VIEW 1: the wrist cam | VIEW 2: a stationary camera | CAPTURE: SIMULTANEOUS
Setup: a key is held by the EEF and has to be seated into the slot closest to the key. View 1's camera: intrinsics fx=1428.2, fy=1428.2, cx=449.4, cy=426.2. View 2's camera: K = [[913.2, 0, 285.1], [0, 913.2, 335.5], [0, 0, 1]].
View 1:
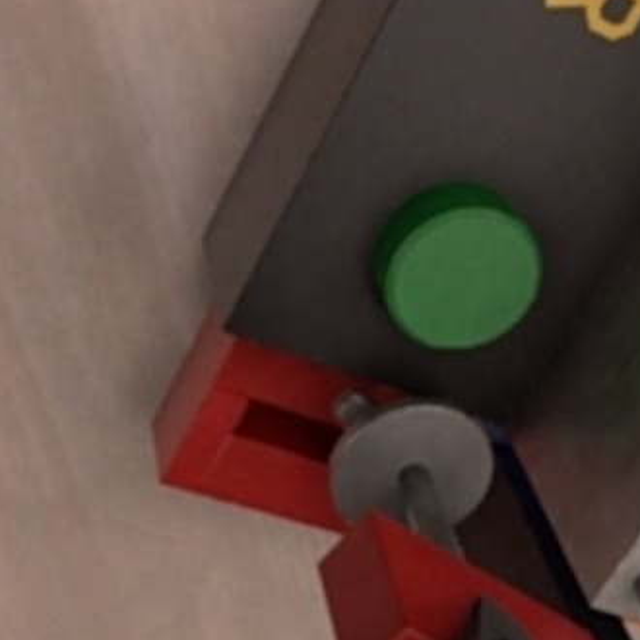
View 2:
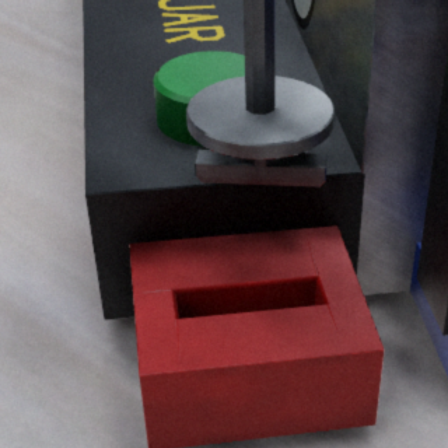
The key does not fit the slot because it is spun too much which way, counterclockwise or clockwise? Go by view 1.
clockwise
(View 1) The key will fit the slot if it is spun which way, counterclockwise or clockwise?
counterclockwise
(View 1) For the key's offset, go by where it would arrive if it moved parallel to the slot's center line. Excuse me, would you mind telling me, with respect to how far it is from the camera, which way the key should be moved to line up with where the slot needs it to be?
Farther from the camera
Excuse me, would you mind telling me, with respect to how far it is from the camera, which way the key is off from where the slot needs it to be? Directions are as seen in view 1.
Too near the camera
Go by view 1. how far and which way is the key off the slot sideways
14.0 mm right
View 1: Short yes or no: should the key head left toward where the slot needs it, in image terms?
Yes
